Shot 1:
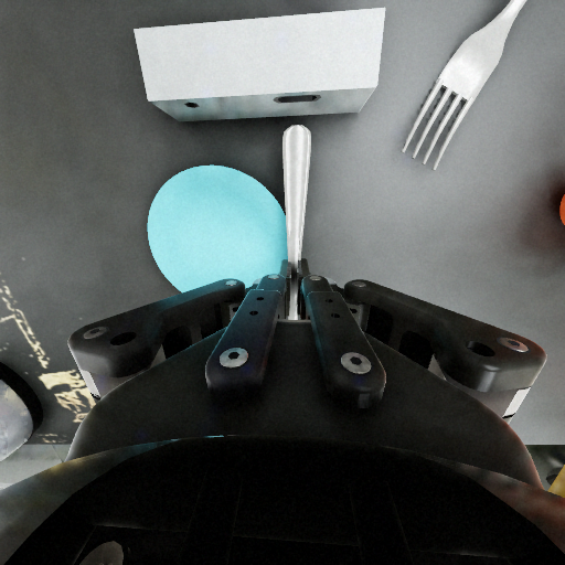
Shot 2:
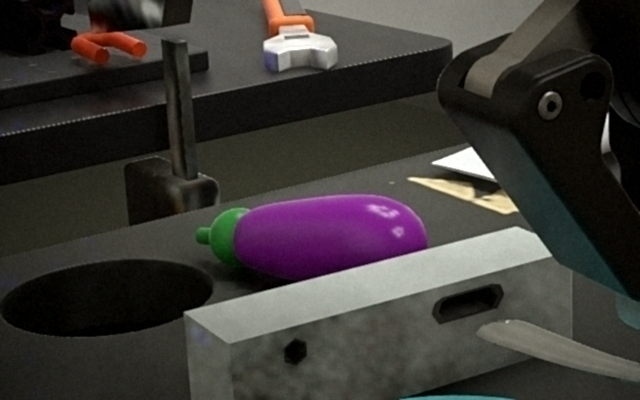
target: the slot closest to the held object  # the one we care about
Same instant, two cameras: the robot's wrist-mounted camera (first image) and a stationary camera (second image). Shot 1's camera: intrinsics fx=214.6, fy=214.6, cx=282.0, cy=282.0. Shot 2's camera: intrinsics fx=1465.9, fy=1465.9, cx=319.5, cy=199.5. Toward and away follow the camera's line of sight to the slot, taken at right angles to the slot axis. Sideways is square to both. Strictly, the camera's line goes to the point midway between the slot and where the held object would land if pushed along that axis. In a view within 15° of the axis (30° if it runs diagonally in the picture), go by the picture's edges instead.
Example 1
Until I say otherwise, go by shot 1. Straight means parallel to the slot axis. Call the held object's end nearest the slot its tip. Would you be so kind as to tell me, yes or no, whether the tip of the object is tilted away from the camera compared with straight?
Yes
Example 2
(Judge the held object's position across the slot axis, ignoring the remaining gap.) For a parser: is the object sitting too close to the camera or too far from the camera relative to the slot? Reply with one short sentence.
It is too far from the camera.
